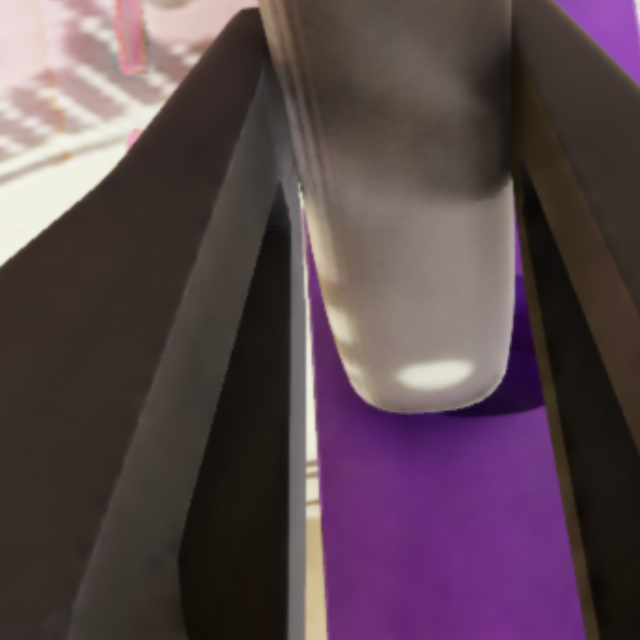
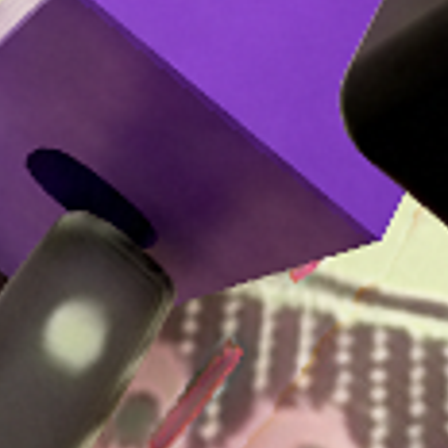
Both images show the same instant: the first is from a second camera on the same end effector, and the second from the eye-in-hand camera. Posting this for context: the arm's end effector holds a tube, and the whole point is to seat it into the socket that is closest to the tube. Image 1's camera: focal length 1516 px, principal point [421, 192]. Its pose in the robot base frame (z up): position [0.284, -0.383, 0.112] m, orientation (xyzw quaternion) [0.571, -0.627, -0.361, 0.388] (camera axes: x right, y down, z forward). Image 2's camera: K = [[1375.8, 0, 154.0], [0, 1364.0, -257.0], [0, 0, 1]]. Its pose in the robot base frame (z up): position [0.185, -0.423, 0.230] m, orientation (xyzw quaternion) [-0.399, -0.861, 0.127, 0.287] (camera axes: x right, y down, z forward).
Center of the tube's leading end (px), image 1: [426, 351]
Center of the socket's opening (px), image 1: [486, 344]
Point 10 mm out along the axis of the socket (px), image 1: [485, 313]
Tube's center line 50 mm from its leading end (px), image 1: [402, 142]
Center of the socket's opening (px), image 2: [89, 200]
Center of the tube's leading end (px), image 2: [120, 251]
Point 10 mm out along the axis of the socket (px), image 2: [48, 262]
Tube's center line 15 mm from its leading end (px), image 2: [56, 350]
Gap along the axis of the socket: 3.2 mm
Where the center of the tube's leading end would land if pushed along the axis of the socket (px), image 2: [133, 231]
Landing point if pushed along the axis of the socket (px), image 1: [427, 360]

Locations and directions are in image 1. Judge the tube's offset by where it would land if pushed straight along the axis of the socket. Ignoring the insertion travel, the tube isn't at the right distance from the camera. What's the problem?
It's too close to the camera.

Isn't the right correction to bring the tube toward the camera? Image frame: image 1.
No

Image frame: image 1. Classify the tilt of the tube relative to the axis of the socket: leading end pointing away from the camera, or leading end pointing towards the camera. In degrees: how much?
Towards, 0.9°
